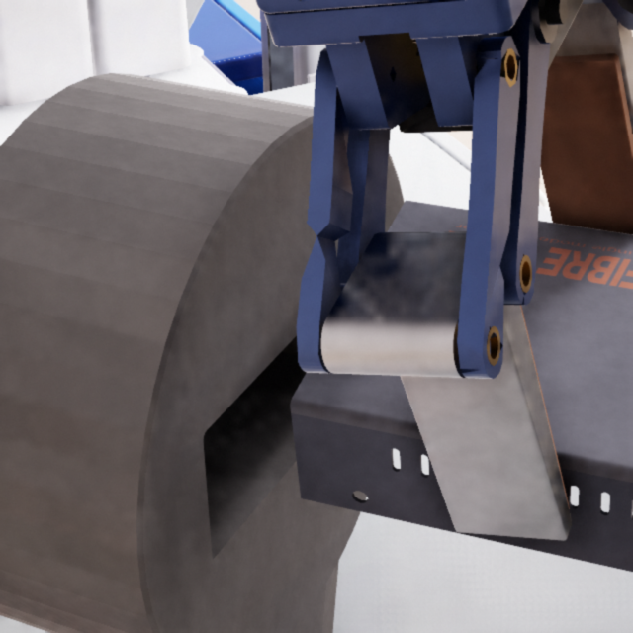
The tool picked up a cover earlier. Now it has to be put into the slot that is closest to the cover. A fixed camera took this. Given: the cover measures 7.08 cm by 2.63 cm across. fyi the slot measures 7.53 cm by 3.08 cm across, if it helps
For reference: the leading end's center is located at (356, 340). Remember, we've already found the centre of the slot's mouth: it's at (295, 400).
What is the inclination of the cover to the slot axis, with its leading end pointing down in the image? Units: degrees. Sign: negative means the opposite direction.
2.9
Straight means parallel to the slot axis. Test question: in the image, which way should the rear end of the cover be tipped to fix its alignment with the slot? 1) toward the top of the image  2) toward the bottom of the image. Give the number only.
2
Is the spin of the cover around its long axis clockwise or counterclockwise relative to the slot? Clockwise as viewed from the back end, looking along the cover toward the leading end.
counterclockwise
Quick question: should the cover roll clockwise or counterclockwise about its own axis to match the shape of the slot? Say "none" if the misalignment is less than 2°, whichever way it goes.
clockwise
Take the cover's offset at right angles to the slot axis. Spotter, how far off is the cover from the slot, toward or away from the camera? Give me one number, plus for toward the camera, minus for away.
-1.3 mm
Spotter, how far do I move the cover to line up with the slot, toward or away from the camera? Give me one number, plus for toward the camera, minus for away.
+1.3 mm
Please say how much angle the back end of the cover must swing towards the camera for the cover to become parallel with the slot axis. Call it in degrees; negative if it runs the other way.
4.2
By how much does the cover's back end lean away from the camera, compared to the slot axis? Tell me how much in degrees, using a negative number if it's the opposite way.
4.2
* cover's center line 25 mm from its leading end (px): (469, 361)
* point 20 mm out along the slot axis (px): (380, 422)
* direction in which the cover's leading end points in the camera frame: [-0.93, -0.17, 0.33]
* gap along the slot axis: 9.9 mm
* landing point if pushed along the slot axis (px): (315, 330)
